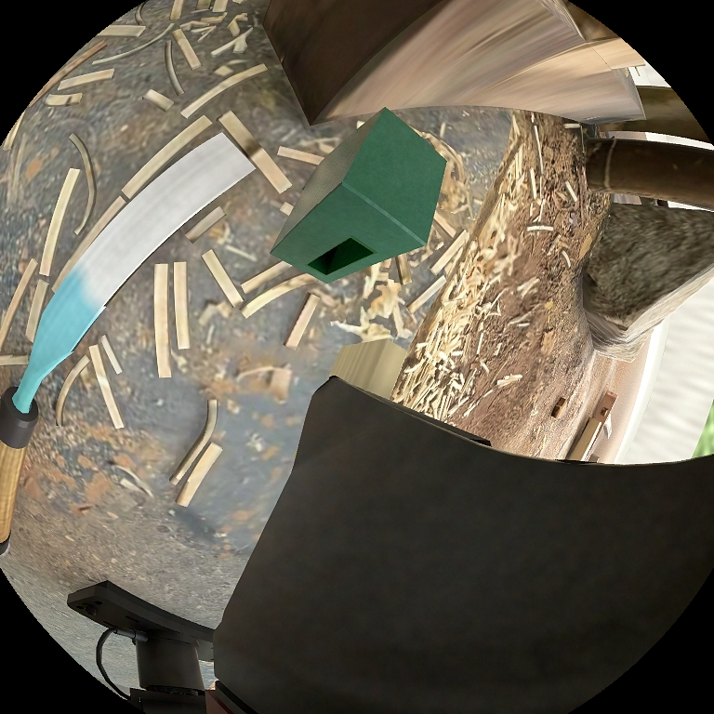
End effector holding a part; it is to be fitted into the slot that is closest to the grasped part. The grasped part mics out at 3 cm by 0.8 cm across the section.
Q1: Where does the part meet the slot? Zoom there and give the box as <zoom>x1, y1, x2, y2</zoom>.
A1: <zoom>260, 160, 510, 410</zoom>
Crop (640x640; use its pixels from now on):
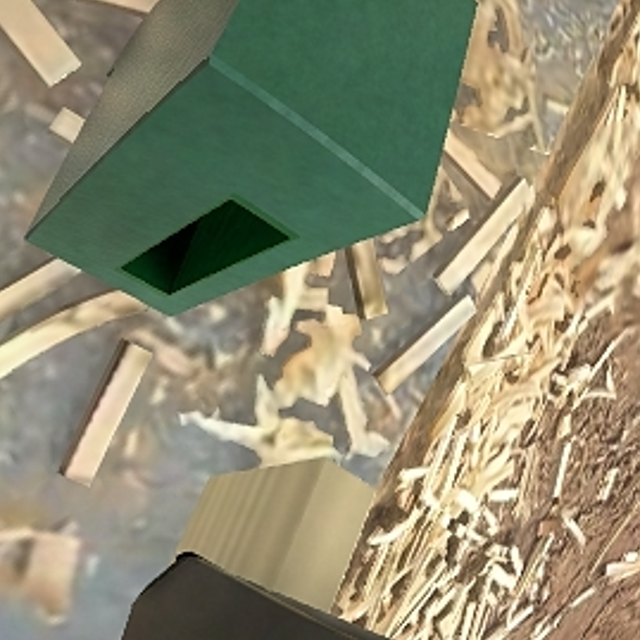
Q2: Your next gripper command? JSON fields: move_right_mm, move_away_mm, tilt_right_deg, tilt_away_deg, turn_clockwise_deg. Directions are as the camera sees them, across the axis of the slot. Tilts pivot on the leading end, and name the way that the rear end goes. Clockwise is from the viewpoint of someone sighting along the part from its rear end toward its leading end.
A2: {"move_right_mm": -20.3, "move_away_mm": -5.4, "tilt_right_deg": 5, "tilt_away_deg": 4, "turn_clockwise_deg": 6}
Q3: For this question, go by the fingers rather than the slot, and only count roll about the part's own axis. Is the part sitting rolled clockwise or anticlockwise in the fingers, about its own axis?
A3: anticlockwise
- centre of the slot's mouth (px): (194, 254)
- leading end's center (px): (283, 481)
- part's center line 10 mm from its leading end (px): (253, 553)
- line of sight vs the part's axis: 73°
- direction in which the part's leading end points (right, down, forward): [0.39, -0.89, 0.24]
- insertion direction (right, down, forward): [0.31, -0.94, 0.17]
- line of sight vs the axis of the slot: 63°
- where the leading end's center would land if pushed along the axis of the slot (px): (334, 321)
